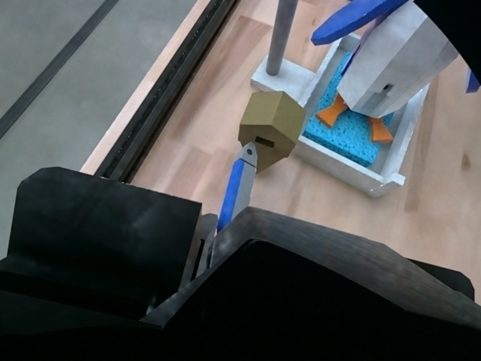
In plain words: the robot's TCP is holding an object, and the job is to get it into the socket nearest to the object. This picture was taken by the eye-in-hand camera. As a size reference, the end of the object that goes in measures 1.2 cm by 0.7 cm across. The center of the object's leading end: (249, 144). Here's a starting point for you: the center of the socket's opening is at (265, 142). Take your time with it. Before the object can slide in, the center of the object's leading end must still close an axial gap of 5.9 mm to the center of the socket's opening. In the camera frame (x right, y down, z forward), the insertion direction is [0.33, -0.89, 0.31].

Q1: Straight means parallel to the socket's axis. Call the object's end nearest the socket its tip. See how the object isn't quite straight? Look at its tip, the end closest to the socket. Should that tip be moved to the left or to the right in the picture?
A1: Right
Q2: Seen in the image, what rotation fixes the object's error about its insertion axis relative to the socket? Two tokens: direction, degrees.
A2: anticlockwise 27.4
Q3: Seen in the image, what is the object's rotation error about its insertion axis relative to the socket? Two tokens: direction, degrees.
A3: clockwise 27.4
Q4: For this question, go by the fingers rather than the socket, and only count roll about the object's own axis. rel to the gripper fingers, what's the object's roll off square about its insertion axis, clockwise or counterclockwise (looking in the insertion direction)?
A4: clockwise
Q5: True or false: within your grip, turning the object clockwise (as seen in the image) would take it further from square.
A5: True
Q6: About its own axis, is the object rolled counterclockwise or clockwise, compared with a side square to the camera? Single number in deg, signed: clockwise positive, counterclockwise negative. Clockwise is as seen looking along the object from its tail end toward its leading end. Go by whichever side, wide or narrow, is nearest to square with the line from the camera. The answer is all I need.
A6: +28.1
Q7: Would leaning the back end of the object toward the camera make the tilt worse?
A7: Yes
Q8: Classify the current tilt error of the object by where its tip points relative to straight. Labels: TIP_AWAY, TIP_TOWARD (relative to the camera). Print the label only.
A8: TIP_AWAY
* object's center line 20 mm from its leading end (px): (243, 172)
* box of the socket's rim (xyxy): [254, 135, 276, 148]
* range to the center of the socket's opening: 14.7 cm
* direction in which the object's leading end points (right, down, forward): [0.20, -0.85, 0.50]
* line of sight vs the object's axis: 51.4°
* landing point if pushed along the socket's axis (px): (253, 136)
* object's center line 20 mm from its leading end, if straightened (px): (238, 174)
